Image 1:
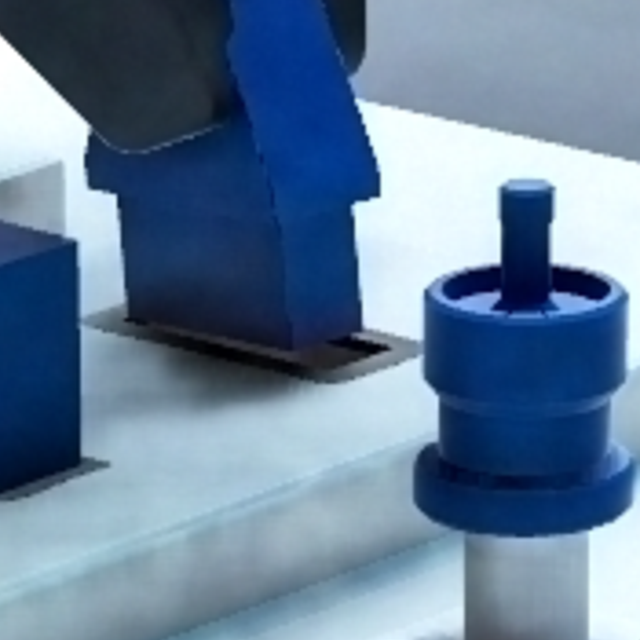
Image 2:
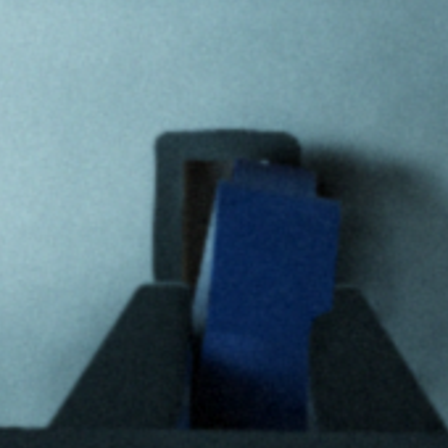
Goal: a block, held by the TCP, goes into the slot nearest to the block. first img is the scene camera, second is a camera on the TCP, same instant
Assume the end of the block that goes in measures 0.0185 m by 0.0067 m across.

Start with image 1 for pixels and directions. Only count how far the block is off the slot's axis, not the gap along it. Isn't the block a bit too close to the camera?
Yes

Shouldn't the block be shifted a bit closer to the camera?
No

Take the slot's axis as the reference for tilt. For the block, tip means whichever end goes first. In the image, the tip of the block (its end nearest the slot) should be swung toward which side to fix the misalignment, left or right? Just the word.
left

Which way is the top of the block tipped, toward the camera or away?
away

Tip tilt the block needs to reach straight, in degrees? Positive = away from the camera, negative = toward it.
+2.8°

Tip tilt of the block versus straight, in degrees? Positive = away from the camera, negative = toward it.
-2.8°

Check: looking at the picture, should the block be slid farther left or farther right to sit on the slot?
Farther right

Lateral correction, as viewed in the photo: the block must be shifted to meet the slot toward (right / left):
Right

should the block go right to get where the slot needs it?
yes
